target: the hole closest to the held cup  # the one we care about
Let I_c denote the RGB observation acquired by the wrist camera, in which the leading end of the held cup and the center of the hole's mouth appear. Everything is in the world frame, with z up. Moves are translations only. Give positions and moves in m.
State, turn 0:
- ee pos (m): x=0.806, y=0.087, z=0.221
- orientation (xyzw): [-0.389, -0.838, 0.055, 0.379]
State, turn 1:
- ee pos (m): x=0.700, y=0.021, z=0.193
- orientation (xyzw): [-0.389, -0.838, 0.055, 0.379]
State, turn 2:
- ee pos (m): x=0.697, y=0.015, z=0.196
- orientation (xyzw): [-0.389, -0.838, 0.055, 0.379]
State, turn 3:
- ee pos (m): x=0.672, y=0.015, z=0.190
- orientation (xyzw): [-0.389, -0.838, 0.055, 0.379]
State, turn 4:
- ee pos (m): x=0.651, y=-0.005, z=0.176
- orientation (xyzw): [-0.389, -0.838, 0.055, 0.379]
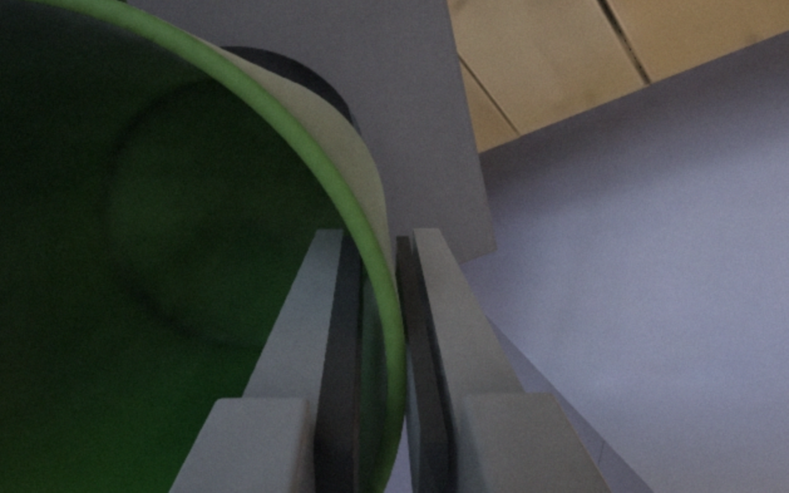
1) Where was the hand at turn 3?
x=0.672, y=0.015, z=0.190

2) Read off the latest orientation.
[-0.389, -0.838, 0.055, 0.379]

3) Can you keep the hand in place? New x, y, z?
x=0.651, y=-0.005, z=0.176
